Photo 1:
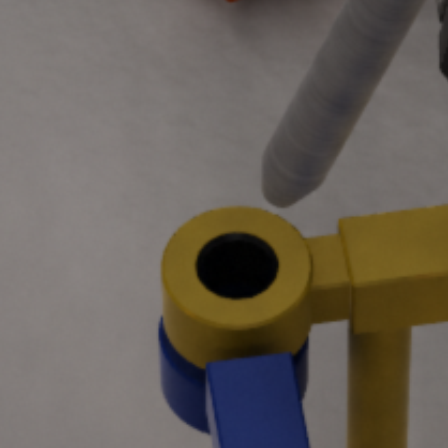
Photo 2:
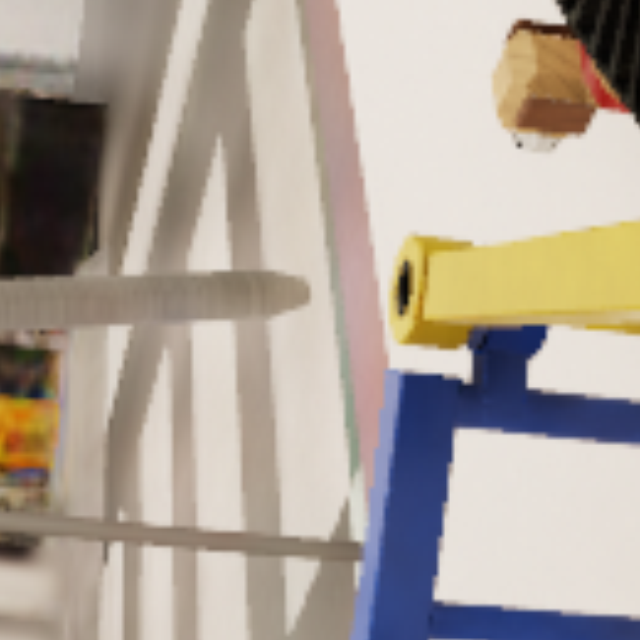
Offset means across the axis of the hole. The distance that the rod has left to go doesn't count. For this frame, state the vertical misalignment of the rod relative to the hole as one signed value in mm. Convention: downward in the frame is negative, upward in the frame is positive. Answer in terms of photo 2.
-1.9 mm

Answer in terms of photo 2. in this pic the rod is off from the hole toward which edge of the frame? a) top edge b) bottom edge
b

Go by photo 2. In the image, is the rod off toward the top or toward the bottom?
Bottom

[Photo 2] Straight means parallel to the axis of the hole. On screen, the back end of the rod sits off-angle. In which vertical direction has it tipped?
Down

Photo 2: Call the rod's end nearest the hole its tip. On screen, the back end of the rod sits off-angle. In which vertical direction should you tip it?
Up

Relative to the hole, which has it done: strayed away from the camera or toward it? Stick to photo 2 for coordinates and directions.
toward

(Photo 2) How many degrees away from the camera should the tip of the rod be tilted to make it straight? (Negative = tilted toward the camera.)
-15°

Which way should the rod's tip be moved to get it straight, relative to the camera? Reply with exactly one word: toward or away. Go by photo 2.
toward
